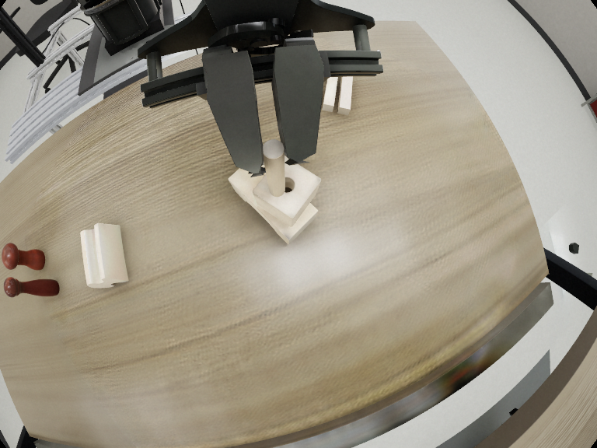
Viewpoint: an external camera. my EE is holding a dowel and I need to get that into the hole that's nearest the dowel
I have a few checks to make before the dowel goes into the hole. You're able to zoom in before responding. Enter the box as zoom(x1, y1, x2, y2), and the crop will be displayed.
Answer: zoom(240, 150, 340, 250)
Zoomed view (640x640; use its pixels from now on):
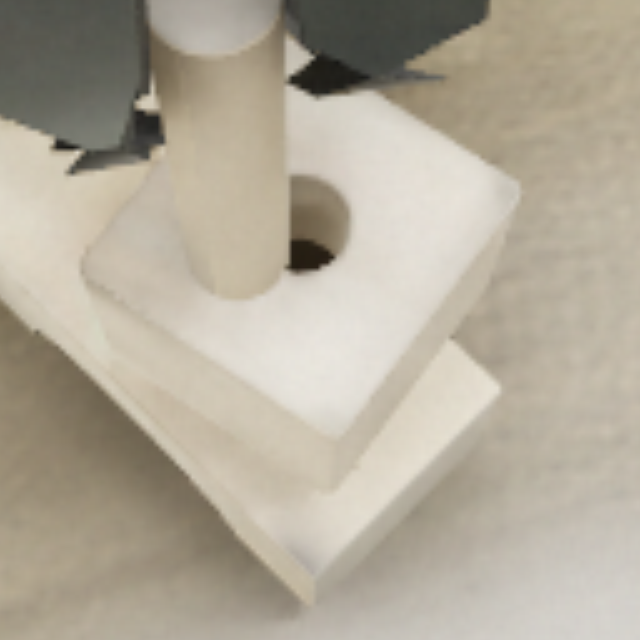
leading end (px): (237, 254)
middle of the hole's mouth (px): (298, 222)
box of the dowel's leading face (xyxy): [186, 206, 289, 302]
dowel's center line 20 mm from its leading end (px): (229, 164)
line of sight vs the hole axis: 20°
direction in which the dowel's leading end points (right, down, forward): [-0.04, 0.22, 0.97]
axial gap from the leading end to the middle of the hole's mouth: 0.4 mm
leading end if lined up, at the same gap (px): (298, 220)
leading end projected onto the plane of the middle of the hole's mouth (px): (237, 255)
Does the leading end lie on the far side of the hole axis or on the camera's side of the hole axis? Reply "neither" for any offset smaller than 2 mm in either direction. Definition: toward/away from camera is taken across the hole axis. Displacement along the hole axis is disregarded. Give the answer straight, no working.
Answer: camera's side
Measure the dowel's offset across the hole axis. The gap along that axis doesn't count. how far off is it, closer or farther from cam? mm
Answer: closer, 2.8 mm
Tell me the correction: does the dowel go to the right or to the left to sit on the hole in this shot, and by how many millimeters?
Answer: To the right, 5.6 millimeters
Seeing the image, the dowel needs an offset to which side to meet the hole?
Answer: The right
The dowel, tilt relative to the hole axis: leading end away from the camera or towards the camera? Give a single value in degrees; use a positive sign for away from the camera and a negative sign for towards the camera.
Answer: -2
